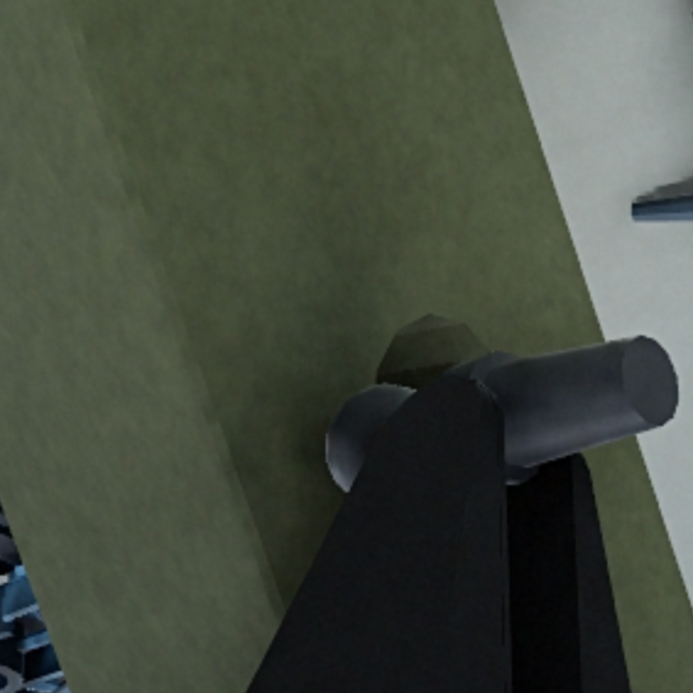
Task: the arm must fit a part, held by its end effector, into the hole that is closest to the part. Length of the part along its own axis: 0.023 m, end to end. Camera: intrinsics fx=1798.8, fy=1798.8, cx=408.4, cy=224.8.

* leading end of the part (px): [344, 456]
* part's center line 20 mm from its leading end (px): [605, 393]
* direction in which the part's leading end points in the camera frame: [-0.71, 0.25, 0.66]
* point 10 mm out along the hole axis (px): [562, 398]
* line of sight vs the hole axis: 48°
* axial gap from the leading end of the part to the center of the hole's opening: 2.9 mm
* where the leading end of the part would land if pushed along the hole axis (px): [311, 461]
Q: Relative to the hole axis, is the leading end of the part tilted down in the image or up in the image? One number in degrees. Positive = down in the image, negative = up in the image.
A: 5
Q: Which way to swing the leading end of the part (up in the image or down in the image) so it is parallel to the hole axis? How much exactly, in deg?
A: up, 5°
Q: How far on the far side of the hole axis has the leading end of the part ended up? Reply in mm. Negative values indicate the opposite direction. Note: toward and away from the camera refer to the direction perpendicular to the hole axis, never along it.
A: -12.5
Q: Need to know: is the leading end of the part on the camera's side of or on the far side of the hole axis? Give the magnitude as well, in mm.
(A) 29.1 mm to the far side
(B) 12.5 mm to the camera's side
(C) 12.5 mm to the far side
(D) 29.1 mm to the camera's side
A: B
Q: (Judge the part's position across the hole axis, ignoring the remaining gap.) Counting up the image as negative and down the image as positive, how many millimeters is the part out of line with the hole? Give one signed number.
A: +1.8 mm
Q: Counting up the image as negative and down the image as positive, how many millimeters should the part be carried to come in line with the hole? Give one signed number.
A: -1.8 mm
